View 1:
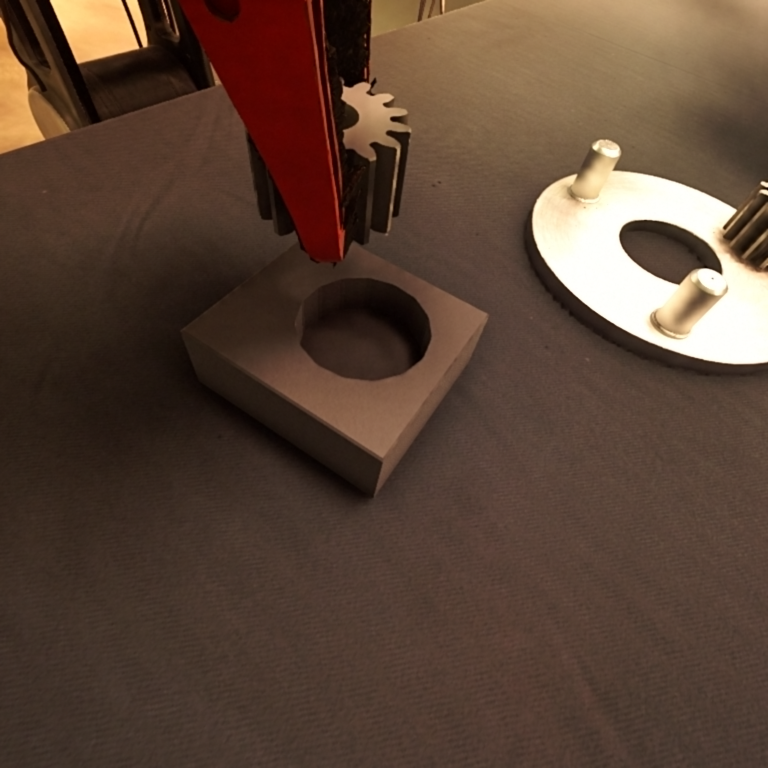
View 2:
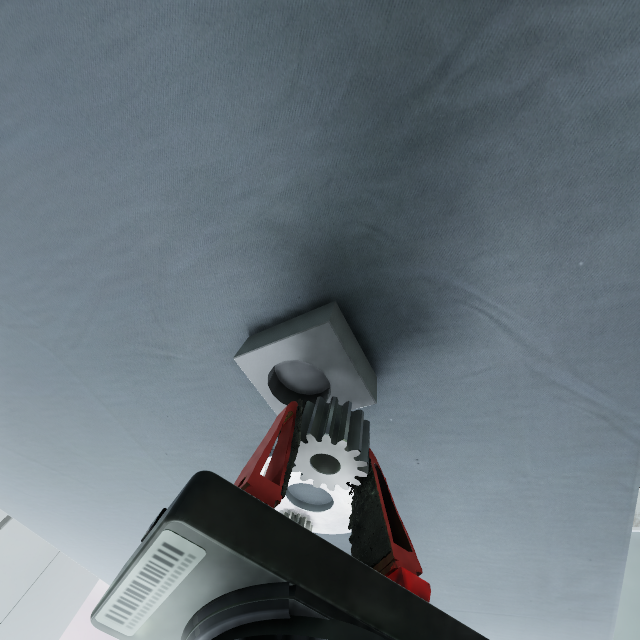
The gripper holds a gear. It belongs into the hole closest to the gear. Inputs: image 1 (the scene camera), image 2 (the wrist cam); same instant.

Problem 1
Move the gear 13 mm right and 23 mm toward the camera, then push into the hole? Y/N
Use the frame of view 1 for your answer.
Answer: Yes. It's already straight, so go ahead.
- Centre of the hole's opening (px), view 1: (364, 324)
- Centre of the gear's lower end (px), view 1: (328, 202)
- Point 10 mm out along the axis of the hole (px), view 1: (367, 302)
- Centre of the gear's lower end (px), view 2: (332, 424)
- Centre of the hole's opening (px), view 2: (298, 386)
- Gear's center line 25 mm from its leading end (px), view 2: (325, 463)
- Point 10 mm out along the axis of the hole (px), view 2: (294, 397)
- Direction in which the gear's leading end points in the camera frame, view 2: [0.19, -0.46, 0.87]
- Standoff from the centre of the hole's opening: 27 mm
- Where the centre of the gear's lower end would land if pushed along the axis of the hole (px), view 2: (338, 390)
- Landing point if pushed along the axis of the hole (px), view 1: (327, 271)
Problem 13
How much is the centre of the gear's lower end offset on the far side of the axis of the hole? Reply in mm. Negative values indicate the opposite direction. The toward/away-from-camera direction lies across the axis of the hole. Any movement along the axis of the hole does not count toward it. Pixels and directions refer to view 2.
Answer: -6
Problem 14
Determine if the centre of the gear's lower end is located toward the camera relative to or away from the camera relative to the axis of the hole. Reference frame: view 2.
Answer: Toward
